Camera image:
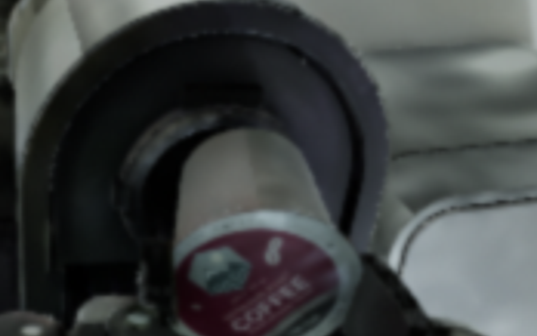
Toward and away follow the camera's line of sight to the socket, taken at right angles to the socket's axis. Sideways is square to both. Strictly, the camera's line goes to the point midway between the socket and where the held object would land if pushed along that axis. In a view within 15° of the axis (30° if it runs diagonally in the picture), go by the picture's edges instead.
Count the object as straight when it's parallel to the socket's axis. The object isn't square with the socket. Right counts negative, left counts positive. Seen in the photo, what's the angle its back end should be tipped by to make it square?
-14°

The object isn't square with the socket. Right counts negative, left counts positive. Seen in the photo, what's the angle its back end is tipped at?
14°

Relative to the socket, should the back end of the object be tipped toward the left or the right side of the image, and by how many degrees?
Toward the right side, 14 degrees

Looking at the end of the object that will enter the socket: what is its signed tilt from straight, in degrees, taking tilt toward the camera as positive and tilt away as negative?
2°

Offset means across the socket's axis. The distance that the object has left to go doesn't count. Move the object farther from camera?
Yes

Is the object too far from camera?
No

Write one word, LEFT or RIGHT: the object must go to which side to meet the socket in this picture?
LEFT

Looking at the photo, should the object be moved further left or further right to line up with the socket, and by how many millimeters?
Further left, 10 mm
